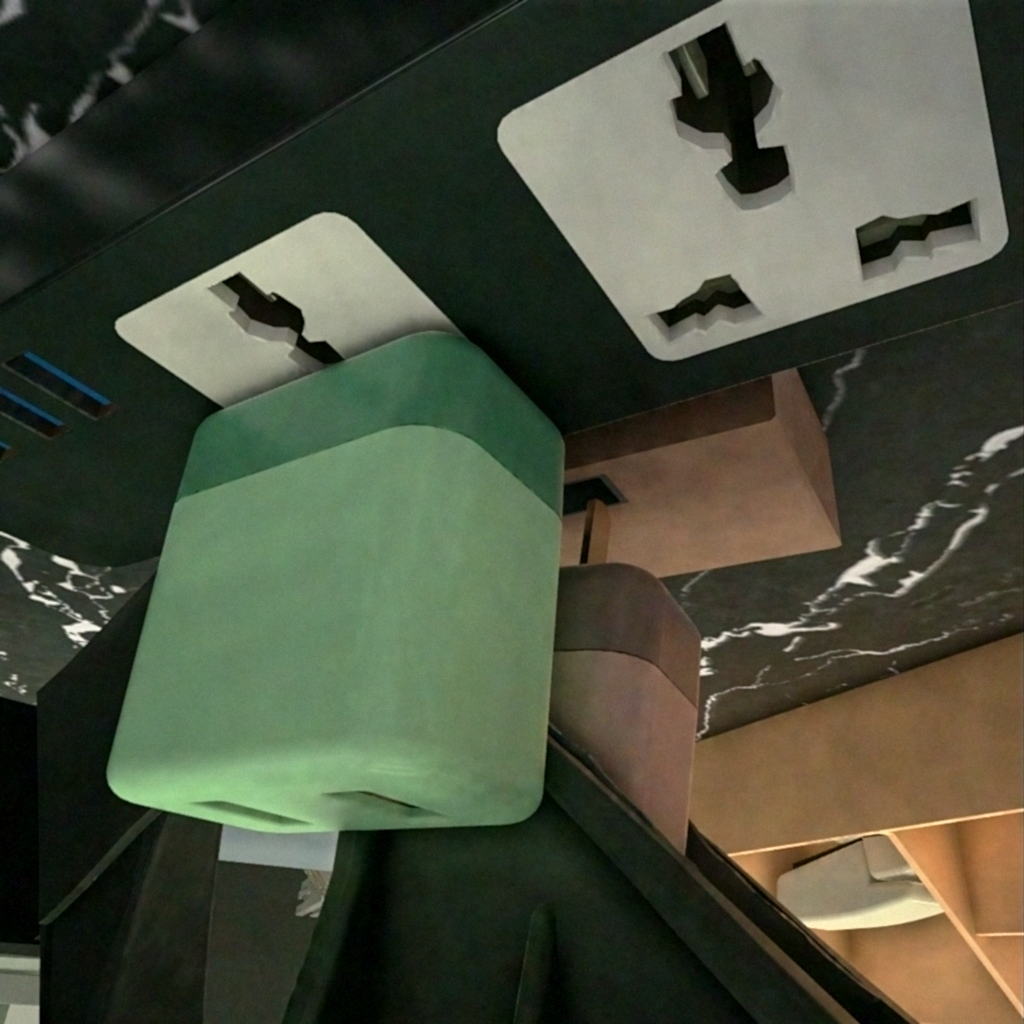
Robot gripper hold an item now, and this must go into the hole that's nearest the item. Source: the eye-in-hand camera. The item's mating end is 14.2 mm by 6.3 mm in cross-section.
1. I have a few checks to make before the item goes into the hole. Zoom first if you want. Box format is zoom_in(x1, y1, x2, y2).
zoom_in(480, 410, 680, 610)
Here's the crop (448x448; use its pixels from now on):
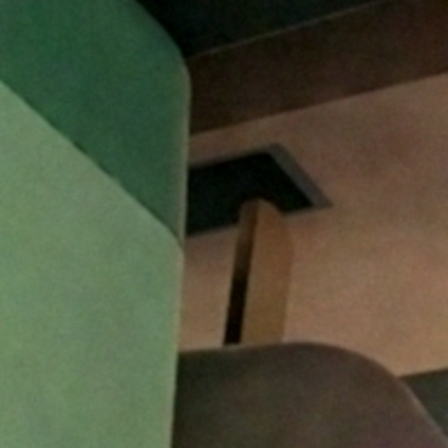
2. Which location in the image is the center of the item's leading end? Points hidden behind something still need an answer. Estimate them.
(186, 222)
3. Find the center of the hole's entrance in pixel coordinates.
(187, 202)
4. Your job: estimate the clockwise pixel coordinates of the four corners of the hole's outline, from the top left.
(60, 199), (267, 150), (316, 206), (115, 250)
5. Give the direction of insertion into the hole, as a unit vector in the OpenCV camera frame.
[0.06, -0.87, 0.49]
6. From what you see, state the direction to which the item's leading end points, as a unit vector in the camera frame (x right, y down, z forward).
[0.16, -0.86, 0.48]
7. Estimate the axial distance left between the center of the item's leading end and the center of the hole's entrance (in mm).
1.6 mm
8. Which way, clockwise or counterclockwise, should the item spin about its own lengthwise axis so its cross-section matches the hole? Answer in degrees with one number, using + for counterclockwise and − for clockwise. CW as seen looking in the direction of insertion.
2
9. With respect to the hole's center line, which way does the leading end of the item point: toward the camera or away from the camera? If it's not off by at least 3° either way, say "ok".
ok
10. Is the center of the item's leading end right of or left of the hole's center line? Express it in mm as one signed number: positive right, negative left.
0.0
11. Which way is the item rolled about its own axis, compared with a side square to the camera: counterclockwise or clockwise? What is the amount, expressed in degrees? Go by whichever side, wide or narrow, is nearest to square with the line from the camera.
counterclockwise, 30°
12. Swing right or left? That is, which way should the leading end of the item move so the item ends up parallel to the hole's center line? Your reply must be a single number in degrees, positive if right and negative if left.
-6
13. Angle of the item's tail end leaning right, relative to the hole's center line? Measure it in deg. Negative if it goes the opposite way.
-6
